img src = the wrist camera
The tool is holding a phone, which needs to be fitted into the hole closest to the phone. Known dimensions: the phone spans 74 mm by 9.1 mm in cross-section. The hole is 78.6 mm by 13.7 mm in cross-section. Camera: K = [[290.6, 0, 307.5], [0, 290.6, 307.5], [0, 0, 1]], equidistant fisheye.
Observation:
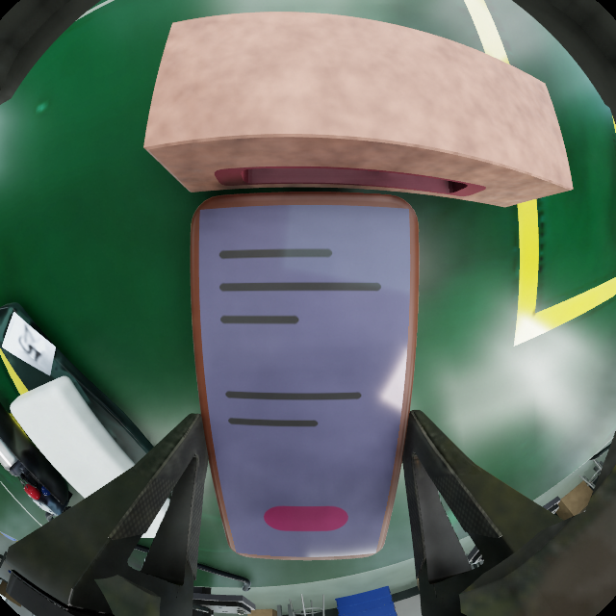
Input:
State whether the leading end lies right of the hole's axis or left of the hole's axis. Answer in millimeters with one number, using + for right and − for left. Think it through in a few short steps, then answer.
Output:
Leading end at (304, 193), hole at (362, 177)
Gap along the axis ≈ 5.9 mm
Pushed straight in, it lands at (303, 176)
Its miss has a component of 58.9 px left
Scale that way ≈ 3.06 px/mm
Offset = 58.9 / 3.06 = 19.2 mm
=> -19.2
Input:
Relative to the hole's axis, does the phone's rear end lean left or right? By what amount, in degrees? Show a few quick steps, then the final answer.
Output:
Leading end at (304, 193)
50 mm back along its center line: (304, 348)
If it were straight, that would be at (307, 348)
The difference has a component of 3.2 px left
At about 3.07 px/mm, that's 3.2 / 3.07 = 1.0 mm
Its rear end leans asin(1.0 / 50) = 1° that way, so its leading end points right
=> Left, 1 degree
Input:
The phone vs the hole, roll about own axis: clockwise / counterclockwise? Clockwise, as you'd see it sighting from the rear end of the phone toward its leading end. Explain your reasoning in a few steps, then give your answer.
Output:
Across its leading end, its midline runs from (208, 198) to (401, 197)
Matched to the hole, that would run from (205, 195) to (397, 199)
So it's rolled about 6° counterclockwise
=> Counterclockwise
